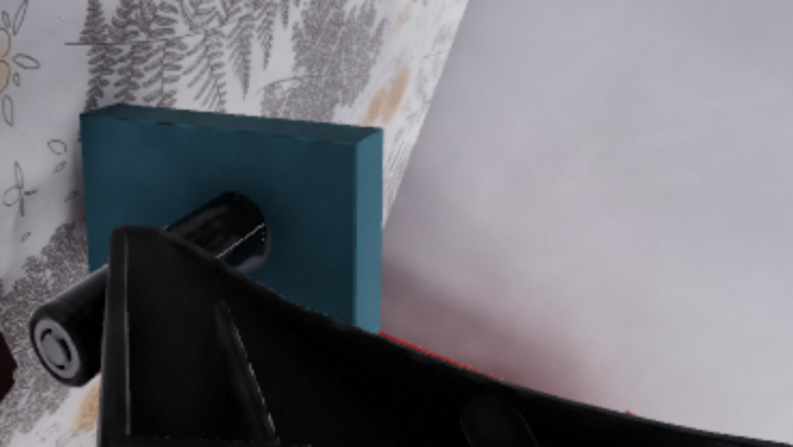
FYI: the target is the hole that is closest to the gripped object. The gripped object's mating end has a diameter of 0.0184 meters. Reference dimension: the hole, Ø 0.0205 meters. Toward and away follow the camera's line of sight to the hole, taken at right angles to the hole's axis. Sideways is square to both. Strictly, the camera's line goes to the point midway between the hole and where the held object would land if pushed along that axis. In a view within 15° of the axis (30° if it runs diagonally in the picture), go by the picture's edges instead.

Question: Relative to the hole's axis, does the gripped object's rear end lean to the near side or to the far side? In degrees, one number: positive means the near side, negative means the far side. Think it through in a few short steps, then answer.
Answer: Leading end at [240, 221]
50 mm back along its center line: [111, 310]
If it were straight, that would be at [125, 290]
The difference has a component of 23.9 px to the far side
At about 3.23 px/mm, that's 23.9 / 3.23 = 7.4 mm
Its rear end leans asin(7.4 / 50) = 9° that way, so its leading end points to the near side
Final answer: -9
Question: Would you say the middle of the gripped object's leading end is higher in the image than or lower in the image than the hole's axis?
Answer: Higher
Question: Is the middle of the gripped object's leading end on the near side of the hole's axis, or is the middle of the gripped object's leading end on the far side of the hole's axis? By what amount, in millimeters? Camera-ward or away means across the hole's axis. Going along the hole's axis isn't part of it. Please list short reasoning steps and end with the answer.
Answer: Leading end at [240, 221], hole at [233, 233]
Gap along the axis ≈ 3.9 mm
Pushed straight in, it lands at [247, 217]
Its miss has a component of 19.5 px to the near side
Scale that way ≈ 2.96 px/mm
Offset = 19.5 / 2.96 = 6.6 mm
Final answer: 6.6 mm to the near side
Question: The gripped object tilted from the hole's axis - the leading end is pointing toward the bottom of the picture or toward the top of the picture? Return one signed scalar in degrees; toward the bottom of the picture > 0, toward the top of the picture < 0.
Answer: -2
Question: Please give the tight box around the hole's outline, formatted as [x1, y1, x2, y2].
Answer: [202, 197, 267, 268]
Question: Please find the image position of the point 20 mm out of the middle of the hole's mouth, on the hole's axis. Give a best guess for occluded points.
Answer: [194, 257]
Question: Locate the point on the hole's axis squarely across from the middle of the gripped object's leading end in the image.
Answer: [226, 237]
